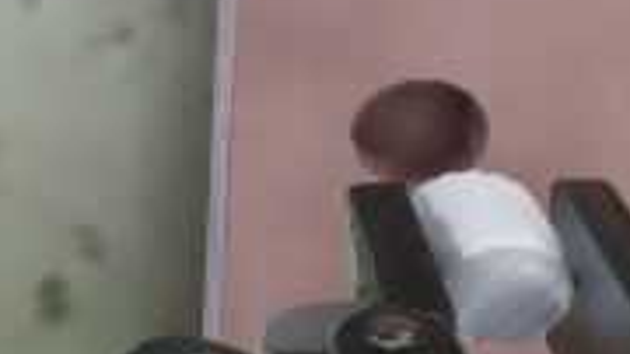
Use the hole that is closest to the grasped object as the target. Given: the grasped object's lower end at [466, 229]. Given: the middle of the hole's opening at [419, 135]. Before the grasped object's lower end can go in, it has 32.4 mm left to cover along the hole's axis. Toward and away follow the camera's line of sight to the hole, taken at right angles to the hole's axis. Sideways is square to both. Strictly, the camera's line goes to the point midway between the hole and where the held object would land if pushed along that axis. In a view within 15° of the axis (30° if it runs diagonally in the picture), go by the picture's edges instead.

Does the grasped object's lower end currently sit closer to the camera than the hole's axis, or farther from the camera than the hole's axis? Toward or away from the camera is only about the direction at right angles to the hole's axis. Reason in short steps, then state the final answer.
Leading end at [466, 229], hole at [419, 135]
Gap along the axis ≈ 32.4 mm
Pushed straight in, it lands at [412, 126]
Its miss has a component of 11.4 px closer to the camera
Scale that way ≈ 6.16 px/mm
Offset = 11.4 / 6.16 = 1.9 mm
=> closer

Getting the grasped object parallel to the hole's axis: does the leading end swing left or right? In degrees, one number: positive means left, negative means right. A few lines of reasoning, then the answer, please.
Leading end at [466, 229]
10 mm back along its center line: [489, 269]
If it were straight, that would be at [487, 269]
The difference has a component of 1.8 px right
At about 8.59 px/mm, that's 1.8 / 8.59 = 0.2 mm
Its rear end leans asin(0.2 / 10) = 1° that way, so its leading end points left
=> -1
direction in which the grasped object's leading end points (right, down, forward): [-0.05, -0.33, 0.94]
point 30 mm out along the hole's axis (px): [470, 230]
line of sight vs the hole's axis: 27°
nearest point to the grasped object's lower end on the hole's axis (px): [474, 239]
